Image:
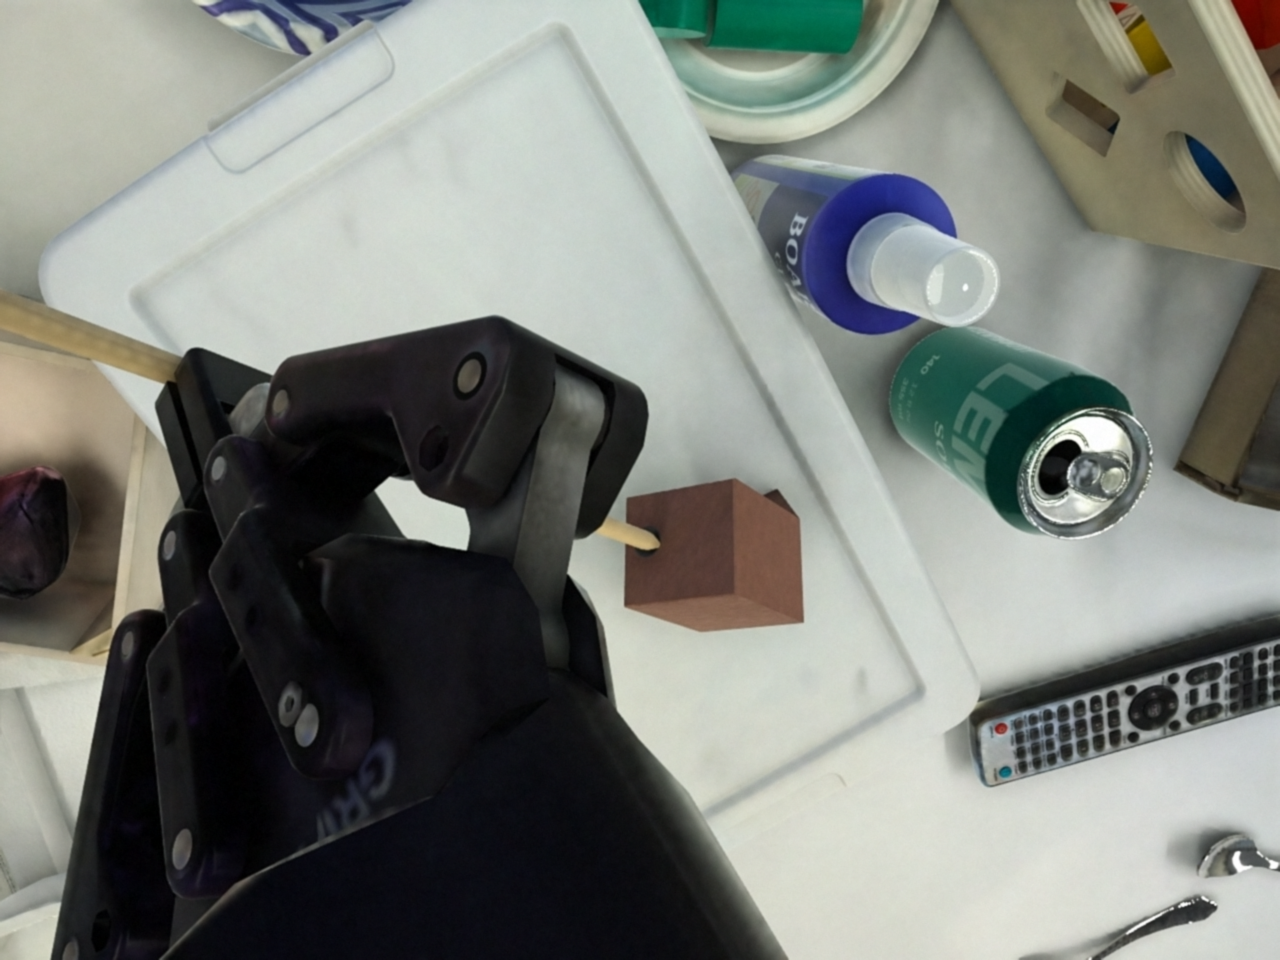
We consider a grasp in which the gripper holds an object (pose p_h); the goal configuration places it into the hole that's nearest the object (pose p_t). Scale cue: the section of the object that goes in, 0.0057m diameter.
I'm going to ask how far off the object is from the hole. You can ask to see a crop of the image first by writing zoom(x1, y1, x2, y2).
zoom(580, 500, 700, 620)
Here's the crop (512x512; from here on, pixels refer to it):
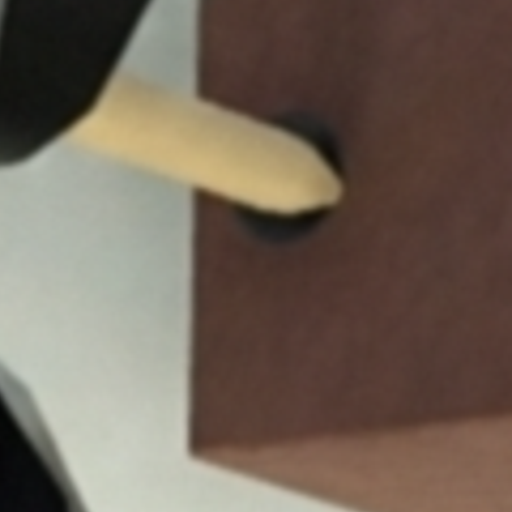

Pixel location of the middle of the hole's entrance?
x=286, y=177

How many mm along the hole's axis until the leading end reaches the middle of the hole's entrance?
1.4 mm

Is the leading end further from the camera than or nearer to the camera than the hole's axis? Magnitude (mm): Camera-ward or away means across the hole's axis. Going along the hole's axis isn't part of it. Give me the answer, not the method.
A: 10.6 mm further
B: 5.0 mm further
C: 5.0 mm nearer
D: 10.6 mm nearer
C

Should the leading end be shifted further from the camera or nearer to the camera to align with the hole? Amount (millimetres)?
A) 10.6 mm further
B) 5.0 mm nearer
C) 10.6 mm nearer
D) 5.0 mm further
D

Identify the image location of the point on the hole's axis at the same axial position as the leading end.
x=276, y=173

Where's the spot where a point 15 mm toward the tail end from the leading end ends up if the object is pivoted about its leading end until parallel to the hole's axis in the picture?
x=217, y=140

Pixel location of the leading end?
x=331, y=191

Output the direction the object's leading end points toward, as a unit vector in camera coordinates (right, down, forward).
[0.67, 0.28, 0.69]

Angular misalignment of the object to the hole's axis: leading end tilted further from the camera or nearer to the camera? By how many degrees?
Nearer, 9 degrees

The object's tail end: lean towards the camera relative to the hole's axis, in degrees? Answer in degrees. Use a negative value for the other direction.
-9

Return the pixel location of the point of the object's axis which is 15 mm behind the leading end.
x=189, y=139

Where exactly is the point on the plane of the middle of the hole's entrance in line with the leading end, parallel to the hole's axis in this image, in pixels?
x=341, y=195

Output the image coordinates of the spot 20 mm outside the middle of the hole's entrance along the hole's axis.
x=133, y=108
